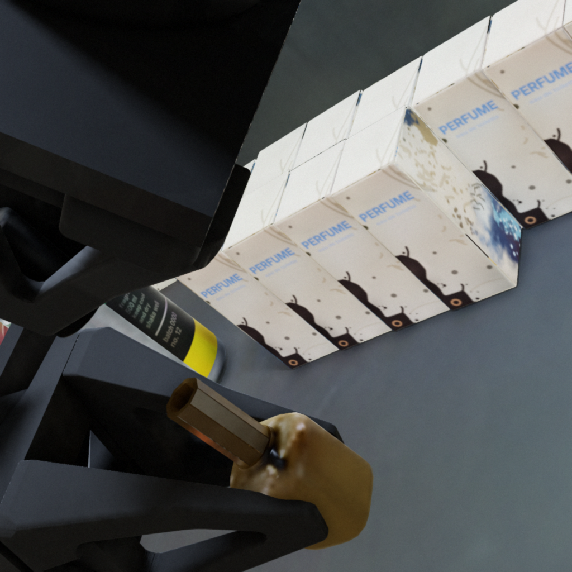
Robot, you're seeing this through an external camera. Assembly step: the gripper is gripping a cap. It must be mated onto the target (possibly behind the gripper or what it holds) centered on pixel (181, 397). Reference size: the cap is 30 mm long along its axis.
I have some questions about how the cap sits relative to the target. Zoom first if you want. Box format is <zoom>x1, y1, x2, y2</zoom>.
<zoom>0, 150, 340, 490</zoom>
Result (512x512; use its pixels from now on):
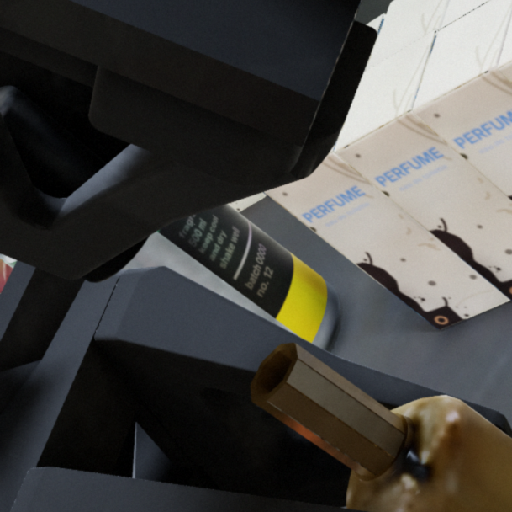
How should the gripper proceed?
Swing the cap's tail end 3° toward the bottom of the picture and 2° further from the camera, pivoting on its leading end. Shift the cap 2.7 mm toward the bottom of the picture and 1.2 mm nearer to the camera. Then slide it straight on.
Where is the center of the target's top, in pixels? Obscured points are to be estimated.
(273, 372)
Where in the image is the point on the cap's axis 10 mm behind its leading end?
(75, 205)
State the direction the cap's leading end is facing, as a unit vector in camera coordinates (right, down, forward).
[0.64, 0.61, 0.47]
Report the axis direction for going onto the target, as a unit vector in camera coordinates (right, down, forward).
[0.68, 0.58, 0.45]
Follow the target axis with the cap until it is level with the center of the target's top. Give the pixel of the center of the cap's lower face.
(280, 357)
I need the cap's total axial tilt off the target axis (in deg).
3
